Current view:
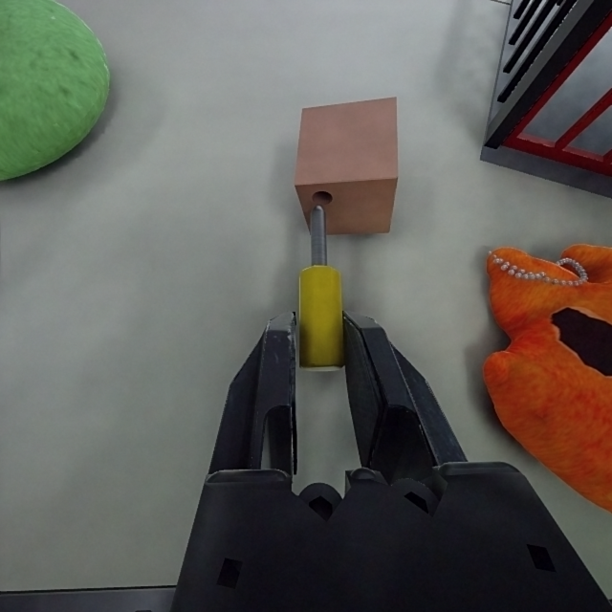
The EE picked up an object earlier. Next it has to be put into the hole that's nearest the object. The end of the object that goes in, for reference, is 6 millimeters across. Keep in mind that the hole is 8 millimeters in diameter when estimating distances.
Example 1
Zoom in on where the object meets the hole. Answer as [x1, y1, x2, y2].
[270, 180, 380, 290]
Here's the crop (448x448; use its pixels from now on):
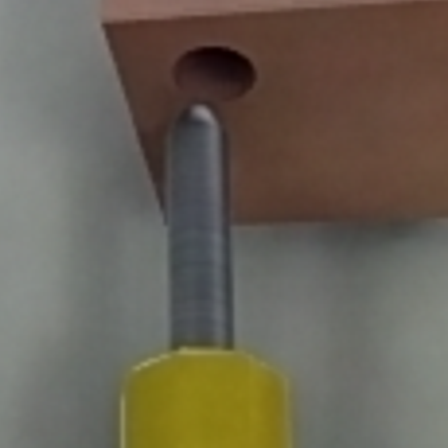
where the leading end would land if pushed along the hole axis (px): (198, 94)
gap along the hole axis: 2 mm
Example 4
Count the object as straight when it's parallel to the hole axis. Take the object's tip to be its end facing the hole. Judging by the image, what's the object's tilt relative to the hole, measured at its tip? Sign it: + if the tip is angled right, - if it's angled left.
-4.7°
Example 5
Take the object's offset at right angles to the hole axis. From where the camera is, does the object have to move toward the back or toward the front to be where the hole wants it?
front
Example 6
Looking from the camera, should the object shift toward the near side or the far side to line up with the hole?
Near side
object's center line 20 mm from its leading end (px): (201, 300)
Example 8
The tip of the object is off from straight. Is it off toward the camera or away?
away
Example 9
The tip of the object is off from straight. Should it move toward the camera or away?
toward
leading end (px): (196, 116)
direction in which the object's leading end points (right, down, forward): [0.00, -0.95, 0.32]
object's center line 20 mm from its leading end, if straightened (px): (182, 303)
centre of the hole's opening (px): (214, 75)
